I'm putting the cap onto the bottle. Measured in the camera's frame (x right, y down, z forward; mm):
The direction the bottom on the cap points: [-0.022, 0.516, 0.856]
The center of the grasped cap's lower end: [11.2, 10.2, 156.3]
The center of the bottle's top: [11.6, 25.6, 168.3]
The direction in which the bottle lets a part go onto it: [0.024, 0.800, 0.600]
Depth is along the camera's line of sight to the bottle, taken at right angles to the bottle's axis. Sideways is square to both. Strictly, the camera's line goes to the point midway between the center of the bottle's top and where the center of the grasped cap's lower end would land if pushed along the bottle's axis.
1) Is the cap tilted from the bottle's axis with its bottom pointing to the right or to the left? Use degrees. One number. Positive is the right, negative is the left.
-4
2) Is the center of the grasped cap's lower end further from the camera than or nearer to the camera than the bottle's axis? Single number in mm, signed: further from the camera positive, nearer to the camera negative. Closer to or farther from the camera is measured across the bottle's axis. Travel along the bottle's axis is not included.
-0.4
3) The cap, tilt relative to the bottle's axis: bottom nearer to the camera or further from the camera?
further
